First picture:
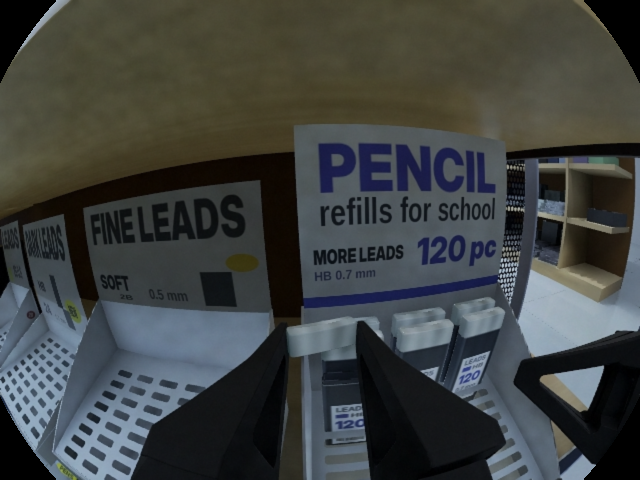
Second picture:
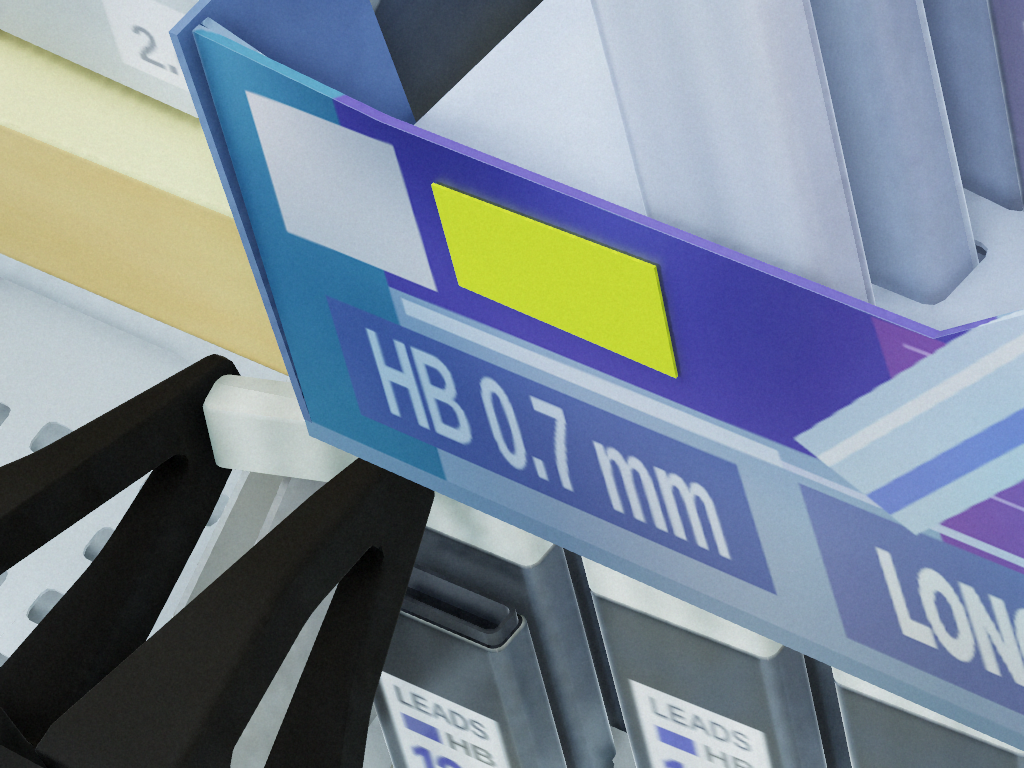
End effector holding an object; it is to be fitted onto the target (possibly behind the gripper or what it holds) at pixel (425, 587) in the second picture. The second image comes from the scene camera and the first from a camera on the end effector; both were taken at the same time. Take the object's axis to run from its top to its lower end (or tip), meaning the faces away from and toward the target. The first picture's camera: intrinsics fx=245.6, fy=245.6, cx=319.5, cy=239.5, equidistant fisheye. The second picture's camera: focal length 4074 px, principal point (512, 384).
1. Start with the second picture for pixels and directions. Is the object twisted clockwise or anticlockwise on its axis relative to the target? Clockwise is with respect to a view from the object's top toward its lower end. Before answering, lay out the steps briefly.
Across its lower end, its midline runs from (222, 449) to (425, 477)
Matched to the target, that would run from (239, 427) to (408, 499)
So it's rolled about 18° anticlockwise
Final answer: Anticlockwise

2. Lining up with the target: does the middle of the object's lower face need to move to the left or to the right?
Right

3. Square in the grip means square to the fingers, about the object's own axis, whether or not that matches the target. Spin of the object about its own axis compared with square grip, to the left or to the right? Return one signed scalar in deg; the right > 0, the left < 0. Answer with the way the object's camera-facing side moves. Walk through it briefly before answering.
Across its lower end, its midline runs from (222, 449) to (425, 477)
Square in the fingers, that would run from (241, 426) to (406, 501)
So it's rolled about 20° to the right
Final answer: 20

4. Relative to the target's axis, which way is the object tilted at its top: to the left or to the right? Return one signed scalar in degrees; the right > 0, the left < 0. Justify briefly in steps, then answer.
Lower end at (322, 463)
10 mm back along its center line: (312, 412)
If it were straight, that would be at (308, 414)
The difference has a component of 4.7 px to the right
At about 6.94 px/mm, that's 4.7 / 6.94 = 0.7 mm
Its top leans asin(0.7 / 10) = 4° that way, so its lower end points to the left
Final answer: 4

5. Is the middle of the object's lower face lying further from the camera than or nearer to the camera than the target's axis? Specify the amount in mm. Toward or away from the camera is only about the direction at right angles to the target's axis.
11.3 mm further

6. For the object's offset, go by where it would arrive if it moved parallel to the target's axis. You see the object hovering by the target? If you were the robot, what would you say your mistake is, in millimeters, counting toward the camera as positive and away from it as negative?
-11.3 mm

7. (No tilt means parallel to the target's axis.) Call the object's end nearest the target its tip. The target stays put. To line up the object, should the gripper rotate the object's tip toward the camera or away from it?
Rotate the tip 2° away from the camera.

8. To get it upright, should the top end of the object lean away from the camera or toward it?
toward
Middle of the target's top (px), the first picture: (352, 374)
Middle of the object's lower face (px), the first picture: (322, 347)
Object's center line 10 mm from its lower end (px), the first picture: (322, 328)
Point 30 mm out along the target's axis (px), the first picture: (354, 326)
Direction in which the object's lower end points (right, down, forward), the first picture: [0.02, 0.99, 0.14]
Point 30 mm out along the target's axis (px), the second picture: (384, 445)
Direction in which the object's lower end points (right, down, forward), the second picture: [0.12, 0.75, 0.65]
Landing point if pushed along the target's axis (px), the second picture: (350, 553)
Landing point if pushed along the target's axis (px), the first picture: (323, 376)
